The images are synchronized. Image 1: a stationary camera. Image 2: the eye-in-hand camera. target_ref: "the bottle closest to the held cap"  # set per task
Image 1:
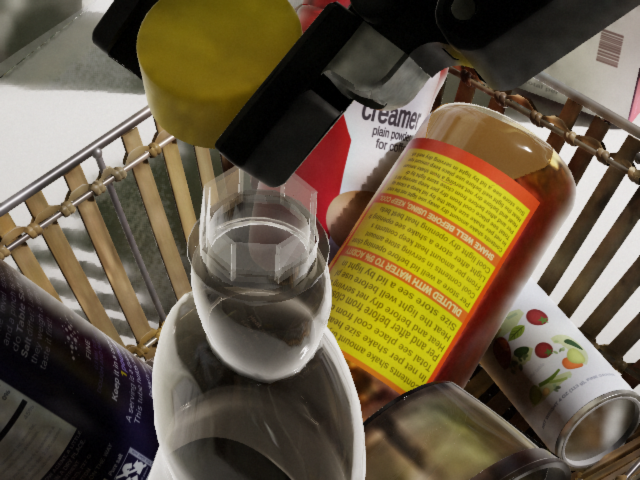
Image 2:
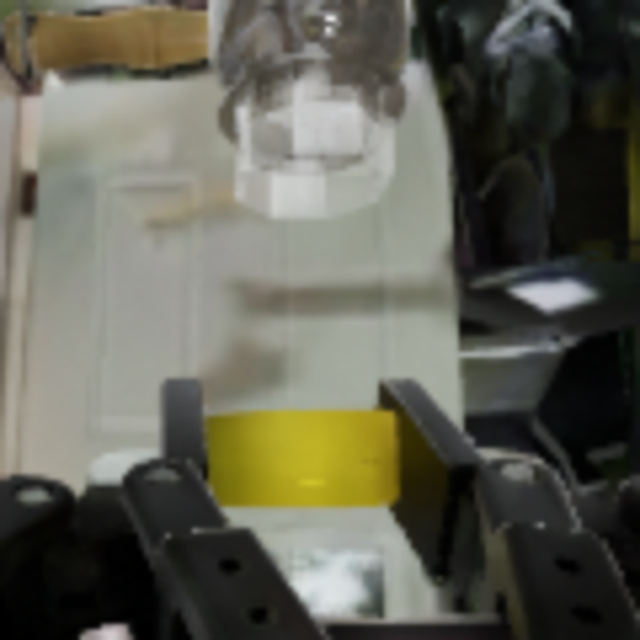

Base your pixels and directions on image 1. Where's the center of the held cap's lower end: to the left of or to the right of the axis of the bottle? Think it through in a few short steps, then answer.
Leading end at (226, 85), bottle at (259, 204)
Gap along the axis ≈ 41.2 mm
Pushed straight on, it lands at (228, 217)
Its miss has a component of 31.1 px left
Scale that way ≈ 4.25 px/mm
Offset = 31.1 / 4.25 = 7.3 mm
Final answer: Left
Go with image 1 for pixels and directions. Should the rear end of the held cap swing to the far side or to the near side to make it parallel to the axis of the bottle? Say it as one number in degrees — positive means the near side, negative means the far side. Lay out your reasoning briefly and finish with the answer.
Leading end at (226, 85)
10 mm back along its center line: (222, 54)
If it were straight, that would be at (226, 49)
The difference has a component of 4.2 px to the near side
At about 3.17 px/mm, that's 4.2 / 3.17 = 1.3 mm
Its rear end leans asin(1.3 / 10) = 7° that way, so its leading end points to the far side
Final answer: -7
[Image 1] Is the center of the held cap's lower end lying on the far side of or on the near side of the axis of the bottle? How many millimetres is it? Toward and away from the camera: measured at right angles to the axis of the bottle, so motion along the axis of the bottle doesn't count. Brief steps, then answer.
Image 1: leading end at (226, 85), bottle at (259, 204)
Image 2: leading end at (298, 415), bottle at (312, 187)
Let g be the gap along the axis, d the offset away from image 1's camera, and s the offset to the right in image 1
s ≈ -7.3 mm
In image 1 it looks 25.1 mm out along the axis: 0.69 g + 0.73 d + 0.01 s = 25.1
In image 2 it looks 40.3 mm out along the axis: 0.89 g - 0.36 d - 0.27 s = 40.3
Solving: g = 41.2 mm, d = -4.5 mm
Final answer: 4.5 mm to the near side
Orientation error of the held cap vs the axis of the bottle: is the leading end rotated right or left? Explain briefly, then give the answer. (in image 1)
Leading end at (226, 85)
10 mm back along its center line: (222, 54)
If it were straight, that would be at (226, 49)
The difference has a component of 4.2 px left
At about 4.85 px/mm, that's 4.2 / 4.85 = 0.9 mm
Its rear end leans asin(0.9 / 10) = 5° that way, so its leading end points right
Final answer: Right
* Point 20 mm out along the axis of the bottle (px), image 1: (260, 143)
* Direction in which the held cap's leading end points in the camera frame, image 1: [0.04, 0.56, 0.83]
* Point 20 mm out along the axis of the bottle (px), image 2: (314, 289)
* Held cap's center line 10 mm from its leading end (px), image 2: (299, 470)
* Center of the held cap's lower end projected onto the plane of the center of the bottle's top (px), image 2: (295, 207)
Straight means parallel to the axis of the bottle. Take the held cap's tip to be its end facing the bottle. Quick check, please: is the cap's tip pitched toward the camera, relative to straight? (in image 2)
Yes
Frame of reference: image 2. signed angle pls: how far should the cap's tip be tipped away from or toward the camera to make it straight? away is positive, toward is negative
+9°
